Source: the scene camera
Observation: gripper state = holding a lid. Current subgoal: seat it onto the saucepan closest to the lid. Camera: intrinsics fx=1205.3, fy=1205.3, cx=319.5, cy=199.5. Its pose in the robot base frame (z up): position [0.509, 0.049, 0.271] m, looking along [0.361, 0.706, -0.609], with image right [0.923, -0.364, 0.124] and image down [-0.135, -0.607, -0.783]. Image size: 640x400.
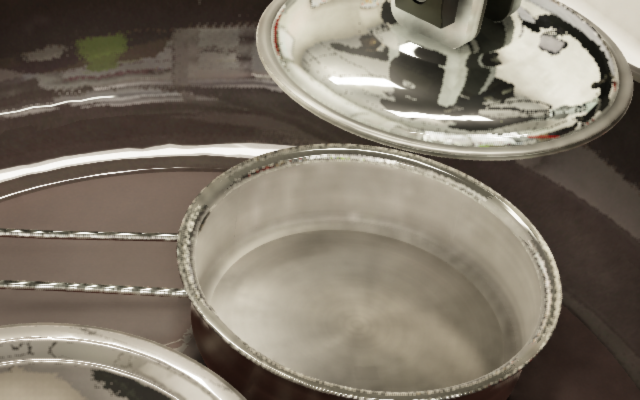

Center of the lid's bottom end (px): (443, 57)
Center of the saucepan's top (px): (371, 256)
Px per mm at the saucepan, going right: 3.9
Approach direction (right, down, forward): [-0.12, 0.78, 0.61]
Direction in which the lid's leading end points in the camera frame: [-0.10, 0.80, 0.59]
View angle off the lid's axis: 61°
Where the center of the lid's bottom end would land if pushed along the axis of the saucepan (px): (413, 193)
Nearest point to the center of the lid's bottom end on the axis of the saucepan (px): (399, 114)
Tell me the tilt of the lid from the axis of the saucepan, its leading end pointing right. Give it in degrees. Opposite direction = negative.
2
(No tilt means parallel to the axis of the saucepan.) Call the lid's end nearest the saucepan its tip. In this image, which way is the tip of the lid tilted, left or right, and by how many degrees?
Right, 2 degrees
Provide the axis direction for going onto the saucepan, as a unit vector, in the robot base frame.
[0.00, 0.00, -1.00]
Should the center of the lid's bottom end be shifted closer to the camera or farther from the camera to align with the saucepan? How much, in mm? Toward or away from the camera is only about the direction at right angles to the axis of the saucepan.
30.0 mm closer
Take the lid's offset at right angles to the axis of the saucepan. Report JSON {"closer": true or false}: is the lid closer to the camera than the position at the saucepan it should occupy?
{"closer": false}
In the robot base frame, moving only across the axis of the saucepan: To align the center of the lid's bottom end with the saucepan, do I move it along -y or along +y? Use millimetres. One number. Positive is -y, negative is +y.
21.5
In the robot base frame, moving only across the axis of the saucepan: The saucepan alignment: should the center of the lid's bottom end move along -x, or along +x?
-x
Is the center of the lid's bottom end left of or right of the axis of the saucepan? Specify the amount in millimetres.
7.7 mm right
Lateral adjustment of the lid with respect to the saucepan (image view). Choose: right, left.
Left
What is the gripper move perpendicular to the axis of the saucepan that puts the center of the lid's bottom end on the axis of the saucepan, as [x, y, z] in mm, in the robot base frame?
[-22.3, -21.5, 0.0]
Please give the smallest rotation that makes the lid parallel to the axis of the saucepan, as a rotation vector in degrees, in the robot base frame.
[2, 1, 0]
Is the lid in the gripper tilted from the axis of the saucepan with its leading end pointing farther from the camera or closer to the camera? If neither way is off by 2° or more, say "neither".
neither
